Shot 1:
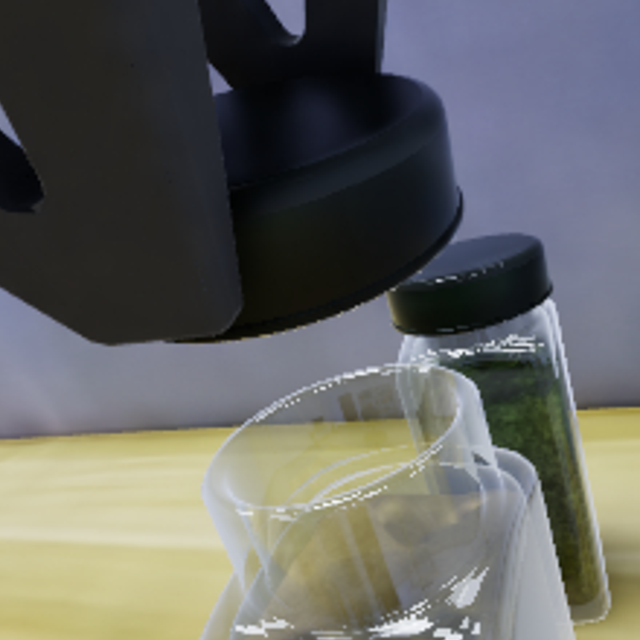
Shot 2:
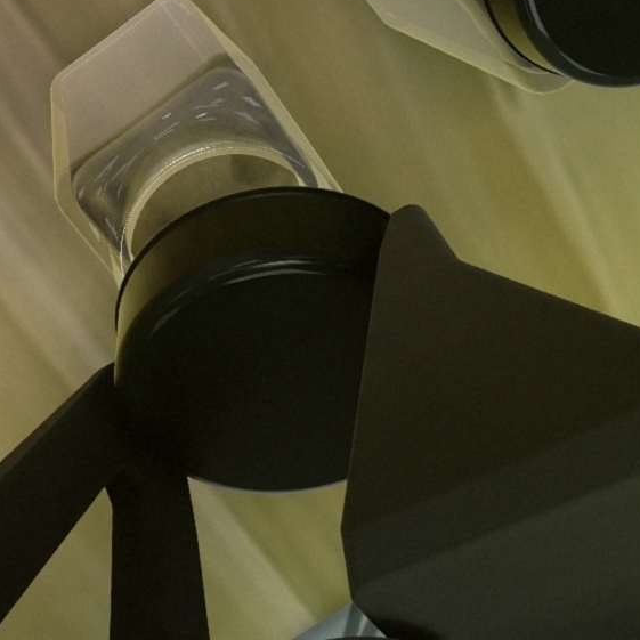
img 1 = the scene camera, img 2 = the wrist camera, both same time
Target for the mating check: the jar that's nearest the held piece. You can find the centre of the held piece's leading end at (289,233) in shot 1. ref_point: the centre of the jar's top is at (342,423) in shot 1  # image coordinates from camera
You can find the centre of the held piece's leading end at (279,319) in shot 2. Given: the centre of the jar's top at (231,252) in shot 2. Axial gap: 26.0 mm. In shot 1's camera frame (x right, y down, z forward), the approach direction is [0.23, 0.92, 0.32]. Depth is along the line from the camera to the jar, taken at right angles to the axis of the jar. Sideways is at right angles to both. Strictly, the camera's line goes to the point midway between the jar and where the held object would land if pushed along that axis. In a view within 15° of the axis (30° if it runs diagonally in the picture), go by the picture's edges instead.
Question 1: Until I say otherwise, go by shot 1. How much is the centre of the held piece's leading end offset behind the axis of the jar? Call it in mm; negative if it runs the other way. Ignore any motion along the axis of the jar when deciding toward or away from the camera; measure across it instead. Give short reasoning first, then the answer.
Shot 1: leading end at (289,233), jar at (342,423)
Shot 2: leading end at (279,319), jar at (231,252)
Let g be the gap along the axis, d the offset away from shot 1's camera, and s the offset to the right in shot 1
s ≈ 1.4 mm
In shot 1 it looks 24.1 mm out along the axis: 0.91 g + 0.42 d = 24.1
In shot 2 it looks 10.8 mm out along the axis: 0.41 g - 0.63 d + 0.66 s = 10.8
Solving: g = 25.9 mm, d = 1.2 mm
Final answer: 1.2

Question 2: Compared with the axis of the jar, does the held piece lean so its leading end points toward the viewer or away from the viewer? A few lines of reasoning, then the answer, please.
If it were straight, the held piece would be seen about 84° from end-on
It's seen about 66° from end-on
Its tail end leans 84 - 66 = 18° toward the viewer, so its leading end points away from the viewer
Final answer: away

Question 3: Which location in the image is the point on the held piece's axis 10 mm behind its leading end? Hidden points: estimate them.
(261,154)

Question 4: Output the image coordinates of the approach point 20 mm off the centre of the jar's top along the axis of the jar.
(293,284)

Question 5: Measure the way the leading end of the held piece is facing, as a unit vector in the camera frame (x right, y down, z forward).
[0.13, 0.80, 0.59]

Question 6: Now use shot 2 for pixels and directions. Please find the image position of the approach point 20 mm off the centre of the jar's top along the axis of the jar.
(257,305)

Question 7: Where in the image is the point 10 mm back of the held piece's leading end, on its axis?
(285,372)

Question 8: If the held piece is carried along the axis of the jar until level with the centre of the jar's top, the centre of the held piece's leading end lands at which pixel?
(243,248)

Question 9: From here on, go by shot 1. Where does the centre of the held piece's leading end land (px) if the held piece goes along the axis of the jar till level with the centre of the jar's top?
(351,415)
